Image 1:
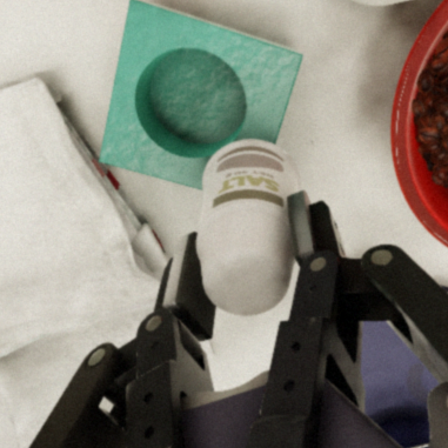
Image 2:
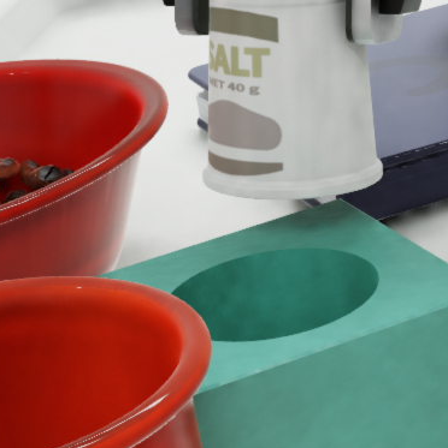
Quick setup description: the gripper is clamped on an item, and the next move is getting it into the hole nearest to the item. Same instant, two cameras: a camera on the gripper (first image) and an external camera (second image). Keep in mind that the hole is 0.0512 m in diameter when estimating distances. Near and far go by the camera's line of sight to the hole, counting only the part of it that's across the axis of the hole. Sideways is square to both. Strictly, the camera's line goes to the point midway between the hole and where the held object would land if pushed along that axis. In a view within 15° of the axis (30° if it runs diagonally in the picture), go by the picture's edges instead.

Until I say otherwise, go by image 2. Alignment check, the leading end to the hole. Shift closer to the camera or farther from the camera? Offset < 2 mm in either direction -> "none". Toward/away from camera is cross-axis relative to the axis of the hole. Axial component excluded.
closer
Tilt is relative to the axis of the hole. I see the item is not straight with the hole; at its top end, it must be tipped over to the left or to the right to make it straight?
It must be tipped to the left.
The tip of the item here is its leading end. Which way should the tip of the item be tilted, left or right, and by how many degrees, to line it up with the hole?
Right, 7 degrees
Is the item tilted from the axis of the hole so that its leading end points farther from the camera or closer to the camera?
closer
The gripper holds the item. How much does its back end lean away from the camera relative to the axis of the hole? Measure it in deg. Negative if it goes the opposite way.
6
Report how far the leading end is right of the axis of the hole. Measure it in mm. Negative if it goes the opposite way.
10.1
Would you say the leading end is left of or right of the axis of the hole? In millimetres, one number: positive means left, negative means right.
-10.1
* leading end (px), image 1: (252, 183)
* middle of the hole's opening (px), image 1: (191, 105)
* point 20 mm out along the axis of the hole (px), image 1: (183, 112)
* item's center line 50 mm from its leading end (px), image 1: (248, 248)
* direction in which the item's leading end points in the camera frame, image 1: [-0.06, -0.47, 0.88]
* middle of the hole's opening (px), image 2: (270, 292)
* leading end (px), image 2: (292, 177)
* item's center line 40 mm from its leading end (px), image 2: (286, 20)
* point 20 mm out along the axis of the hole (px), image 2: (256, 214)
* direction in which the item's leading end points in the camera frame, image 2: [0.04, 0.96, 0.29]
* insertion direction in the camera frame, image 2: [0.16, 0.90, 0.40]
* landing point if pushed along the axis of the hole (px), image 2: (299, 219)
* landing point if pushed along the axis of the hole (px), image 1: (253, 175)
